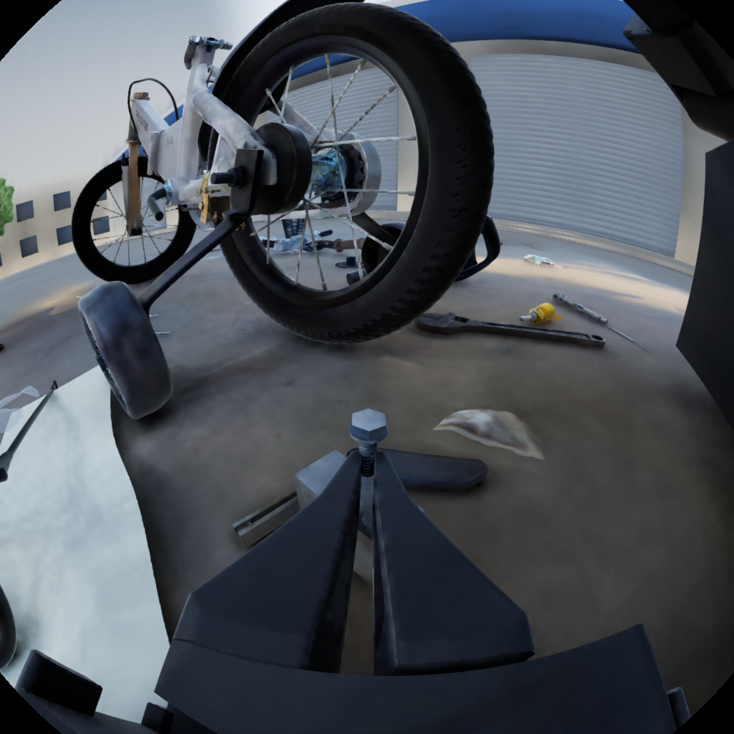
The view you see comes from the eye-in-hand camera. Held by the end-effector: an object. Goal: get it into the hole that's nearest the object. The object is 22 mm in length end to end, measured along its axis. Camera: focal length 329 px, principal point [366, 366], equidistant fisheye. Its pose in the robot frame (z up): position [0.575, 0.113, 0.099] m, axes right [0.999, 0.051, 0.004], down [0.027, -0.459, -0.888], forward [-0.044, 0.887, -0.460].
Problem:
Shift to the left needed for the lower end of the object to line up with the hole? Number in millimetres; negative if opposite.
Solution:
-1.6
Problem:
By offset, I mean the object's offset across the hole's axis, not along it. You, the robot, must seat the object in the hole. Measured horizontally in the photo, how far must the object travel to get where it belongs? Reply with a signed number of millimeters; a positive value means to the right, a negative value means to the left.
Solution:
+1.6 mm
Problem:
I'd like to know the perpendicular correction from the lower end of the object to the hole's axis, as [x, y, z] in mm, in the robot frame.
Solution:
[1.8, -8.1, 0.0]
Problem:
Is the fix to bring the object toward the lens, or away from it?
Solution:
Toward the lens, 8.1 mm.
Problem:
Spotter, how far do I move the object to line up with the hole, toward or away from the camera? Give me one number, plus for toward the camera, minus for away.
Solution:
+8.1 mm
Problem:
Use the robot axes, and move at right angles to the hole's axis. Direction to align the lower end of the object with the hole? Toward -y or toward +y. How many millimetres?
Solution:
8.1 mm -y
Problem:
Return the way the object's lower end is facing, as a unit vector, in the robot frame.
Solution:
[-0.01, -0.01, -1.00]
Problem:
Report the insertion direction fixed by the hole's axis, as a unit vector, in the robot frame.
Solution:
[0.00, 0.00, -1.00]
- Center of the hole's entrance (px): [371, 519]
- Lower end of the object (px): [367, 471]
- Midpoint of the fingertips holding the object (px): [368, 464]
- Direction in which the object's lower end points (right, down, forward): [-0.02, 0.89, 0.45]
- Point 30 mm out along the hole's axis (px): [372, 458]
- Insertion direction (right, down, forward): [0.00, 0.89, 0.46]
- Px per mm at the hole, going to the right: 2.9
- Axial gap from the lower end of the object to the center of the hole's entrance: 16.6 mm
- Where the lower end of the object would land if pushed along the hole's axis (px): [367, 501]
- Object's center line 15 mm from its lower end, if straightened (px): [367, 436]
